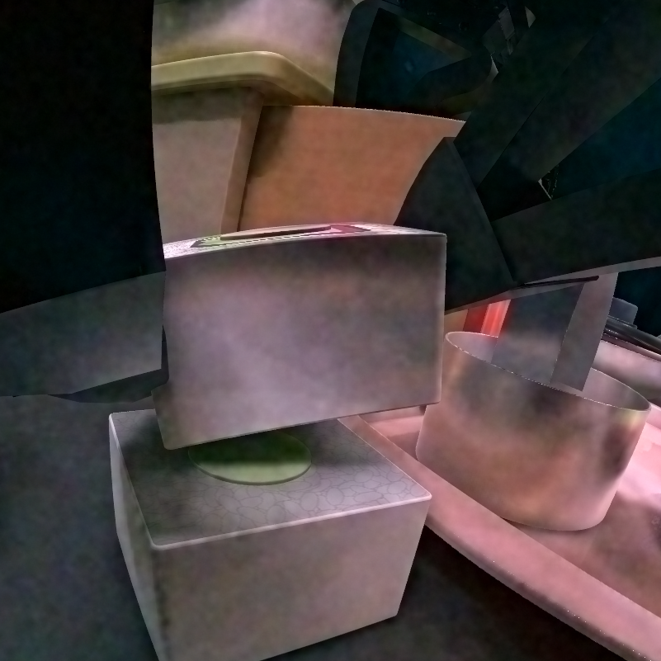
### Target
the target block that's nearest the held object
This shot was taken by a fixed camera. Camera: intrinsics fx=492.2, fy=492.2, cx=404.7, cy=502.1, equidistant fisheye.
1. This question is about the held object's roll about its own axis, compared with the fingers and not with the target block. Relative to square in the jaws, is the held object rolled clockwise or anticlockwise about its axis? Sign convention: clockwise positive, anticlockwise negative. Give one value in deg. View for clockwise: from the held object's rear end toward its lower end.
+16

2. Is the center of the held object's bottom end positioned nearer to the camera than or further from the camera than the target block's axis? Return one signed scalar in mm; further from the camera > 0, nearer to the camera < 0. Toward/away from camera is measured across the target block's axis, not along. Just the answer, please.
+12.0

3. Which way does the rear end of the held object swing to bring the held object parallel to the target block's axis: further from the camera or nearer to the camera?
Further

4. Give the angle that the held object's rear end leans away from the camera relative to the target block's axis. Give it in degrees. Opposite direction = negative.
-3

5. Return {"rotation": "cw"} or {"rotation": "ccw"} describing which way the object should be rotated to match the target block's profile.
{"rotation": "ccw"}

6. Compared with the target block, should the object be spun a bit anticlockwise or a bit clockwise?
anticlockwise

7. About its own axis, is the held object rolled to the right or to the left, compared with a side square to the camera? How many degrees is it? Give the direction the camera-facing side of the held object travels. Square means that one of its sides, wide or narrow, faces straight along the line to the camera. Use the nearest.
Right, 6 deg

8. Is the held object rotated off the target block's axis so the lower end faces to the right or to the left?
Right

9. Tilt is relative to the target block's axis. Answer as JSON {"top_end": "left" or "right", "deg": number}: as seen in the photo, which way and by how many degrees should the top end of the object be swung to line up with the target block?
{"top_end": "right", "deg": 13}

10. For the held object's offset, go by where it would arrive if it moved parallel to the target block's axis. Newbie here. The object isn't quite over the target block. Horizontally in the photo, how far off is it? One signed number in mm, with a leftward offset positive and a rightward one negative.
-3.6 mm

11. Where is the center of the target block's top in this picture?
(255, 445)

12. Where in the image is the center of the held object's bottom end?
(287, 379)

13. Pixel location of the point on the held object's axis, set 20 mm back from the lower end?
(276, 254)

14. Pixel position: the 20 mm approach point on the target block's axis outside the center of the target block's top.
(273, 305)

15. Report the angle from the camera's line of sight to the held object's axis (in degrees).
70 deg

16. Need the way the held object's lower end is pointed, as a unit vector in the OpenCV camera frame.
[-0.01, 0.82, 0.58]

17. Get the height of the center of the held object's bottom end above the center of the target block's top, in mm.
6.5 mm

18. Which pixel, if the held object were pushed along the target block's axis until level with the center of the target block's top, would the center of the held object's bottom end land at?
(282, 417)

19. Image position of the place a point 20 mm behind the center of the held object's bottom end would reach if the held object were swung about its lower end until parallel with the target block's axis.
(308, 254)

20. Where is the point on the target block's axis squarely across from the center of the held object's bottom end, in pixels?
(259, 402)
